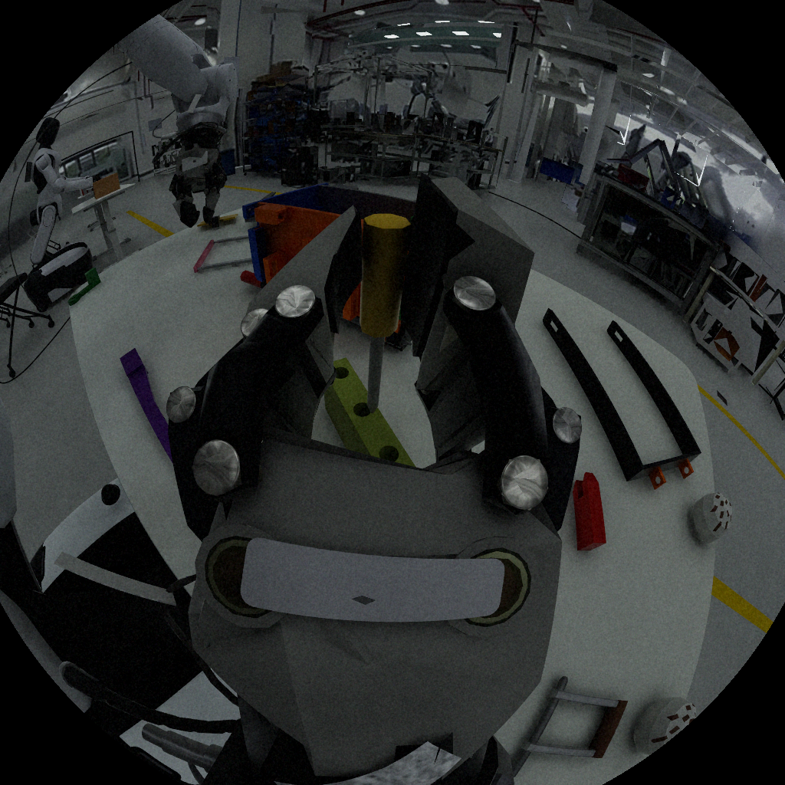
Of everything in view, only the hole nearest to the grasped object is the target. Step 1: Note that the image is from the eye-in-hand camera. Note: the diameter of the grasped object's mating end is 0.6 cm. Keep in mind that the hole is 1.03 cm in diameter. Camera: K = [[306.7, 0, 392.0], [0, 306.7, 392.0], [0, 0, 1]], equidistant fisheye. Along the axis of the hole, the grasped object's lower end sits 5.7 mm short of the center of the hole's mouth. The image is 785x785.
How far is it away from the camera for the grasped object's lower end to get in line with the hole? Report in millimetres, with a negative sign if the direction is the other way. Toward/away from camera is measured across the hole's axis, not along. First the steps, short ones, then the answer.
Lower end at [372, 412], hole at [362, 409]
Gap along the axis ≈ 5.7 mm
Pushed straight in, it lands at [371, 418]
Its miss has a component of 8.1 px towards the camera
Scale that way ≈ 1.42 px/mm
Offset = 8.1 / 1.42 = 5.7 mm
=> +5.7
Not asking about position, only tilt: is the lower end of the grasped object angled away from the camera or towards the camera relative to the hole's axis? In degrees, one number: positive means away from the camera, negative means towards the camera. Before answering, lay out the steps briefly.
If it were straight, the grasped object would be seen about 37° from end-on
It's seen about 34° from end-on
Its tail end leans 37 - 34 = 3° towards the camera, so its lower end points away from the camera
=> +3
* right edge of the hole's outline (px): [371, 410]
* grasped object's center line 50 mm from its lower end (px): [376, 344]
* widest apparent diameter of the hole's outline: 18 px
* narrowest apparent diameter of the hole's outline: 14 px
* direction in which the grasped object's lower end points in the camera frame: [-0.09, 0.62, 0.78]
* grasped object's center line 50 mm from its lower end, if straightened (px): [378, 340]
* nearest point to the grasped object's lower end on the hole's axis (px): [362, 403]
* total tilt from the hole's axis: 3 deg
